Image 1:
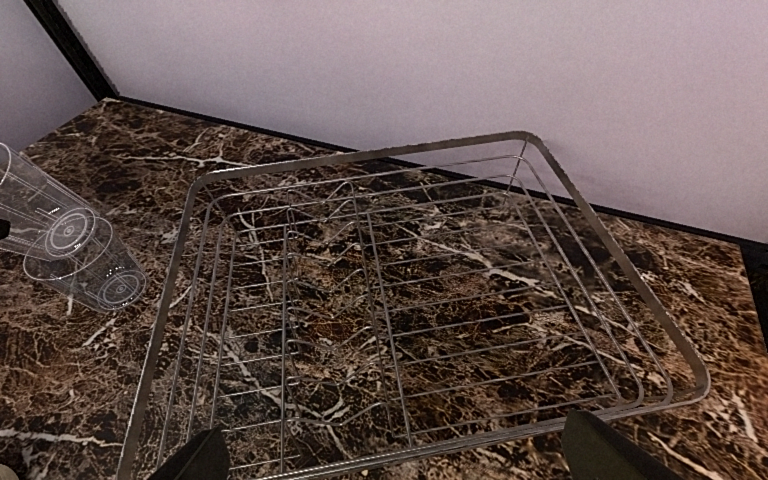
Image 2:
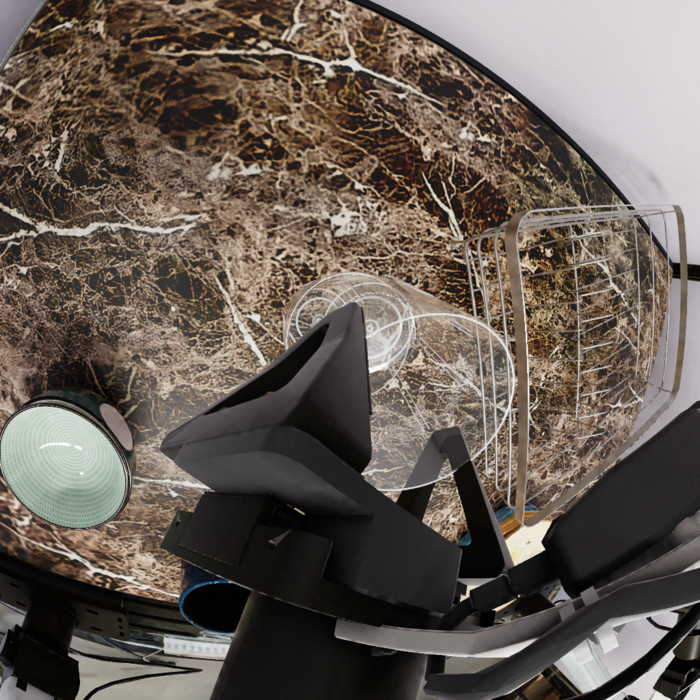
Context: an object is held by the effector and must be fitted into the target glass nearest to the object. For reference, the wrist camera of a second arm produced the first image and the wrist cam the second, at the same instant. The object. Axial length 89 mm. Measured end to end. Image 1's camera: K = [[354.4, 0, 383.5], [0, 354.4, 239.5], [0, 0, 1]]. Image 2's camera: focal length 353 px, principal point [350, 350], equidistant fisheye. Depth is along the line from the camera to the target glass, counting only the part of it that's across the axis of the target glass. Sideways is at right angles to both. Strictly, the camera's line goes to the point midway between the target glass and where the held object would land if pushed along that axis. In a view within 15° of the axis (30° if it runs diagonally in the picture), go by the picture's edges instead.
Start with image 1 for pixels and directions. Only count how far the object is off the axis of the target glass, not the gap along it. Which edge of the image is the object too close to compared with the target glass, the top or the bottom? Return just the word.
top
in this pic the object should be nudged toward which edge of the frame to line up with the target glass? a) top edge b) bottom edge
b
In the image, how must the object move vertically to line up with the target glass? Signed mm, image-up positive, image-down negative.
-11.0 mm
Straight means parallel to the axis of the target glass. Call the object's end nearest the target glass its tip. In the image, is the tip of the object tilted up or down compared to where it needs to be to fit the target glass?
up
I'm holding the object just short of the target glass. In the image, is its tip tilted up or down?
Up
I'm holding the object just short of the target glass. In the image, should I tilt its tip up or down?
Down
